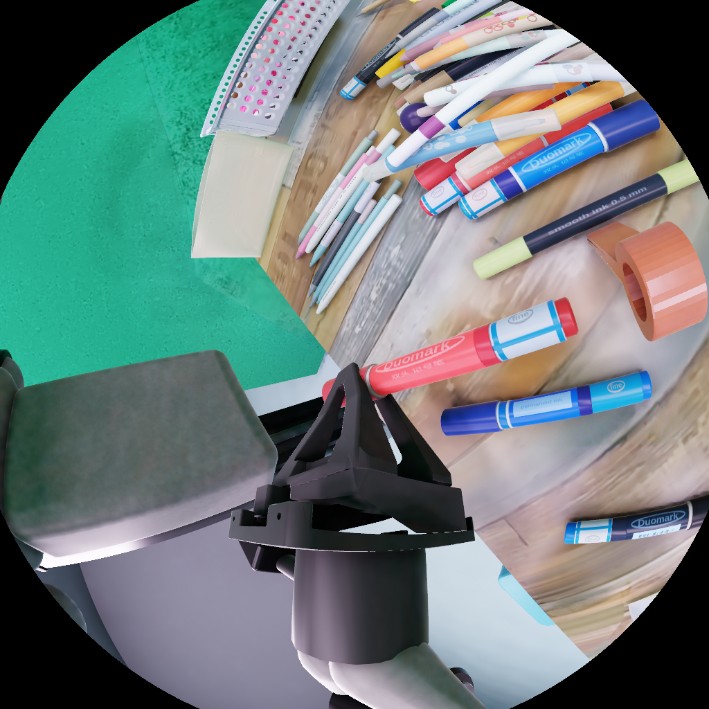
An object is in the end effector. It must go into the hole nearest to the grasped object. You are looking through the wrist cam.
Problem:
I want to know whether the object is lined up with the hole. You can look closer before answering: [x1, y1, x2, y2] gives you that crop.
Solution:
[430, 220, 700, 490]
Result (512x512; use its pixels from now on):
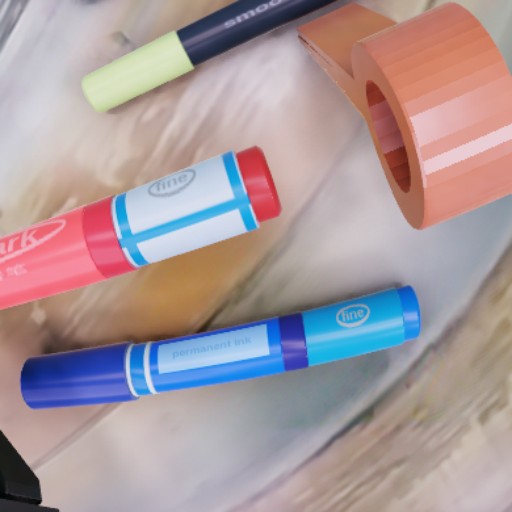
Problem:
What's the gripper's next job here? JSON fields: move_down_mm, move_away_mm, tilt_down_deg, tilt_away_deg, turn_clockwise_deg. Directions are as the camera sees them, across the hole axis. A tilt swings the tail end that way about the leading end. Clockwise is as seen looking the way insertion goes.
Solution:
{"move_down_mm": 0.5, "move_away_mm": -3.7, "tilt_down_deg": 0, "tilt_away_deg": 0, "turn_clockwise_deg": 0}
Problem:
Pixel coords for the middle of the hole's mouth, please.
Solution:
x=388, y=136
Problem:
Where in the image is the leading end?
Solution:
x=272, y=178
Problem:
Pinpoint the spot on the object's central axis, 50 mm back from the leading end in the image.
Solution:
x=60, y=254
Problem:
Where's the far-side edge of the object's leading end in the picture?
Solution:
x=272, y=178
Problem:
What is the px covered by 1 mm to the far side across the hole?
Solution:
1.2
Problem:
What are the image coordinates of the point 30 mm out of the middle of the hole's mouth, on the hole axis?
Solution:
x=250, y=189
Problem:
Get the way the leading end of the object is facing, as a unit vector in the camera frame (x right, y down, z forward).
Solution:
[0.62, -0.28, -0.73]
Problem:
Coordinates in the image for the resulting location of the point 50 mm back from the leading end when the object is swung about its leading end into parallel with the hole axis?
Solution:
x=60, y=253
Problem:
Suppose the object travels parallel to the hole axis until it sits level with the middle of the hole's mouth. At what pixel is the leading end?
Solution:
x=383, y=135
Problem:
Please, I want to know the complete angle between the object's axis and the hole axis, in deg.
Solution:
0°
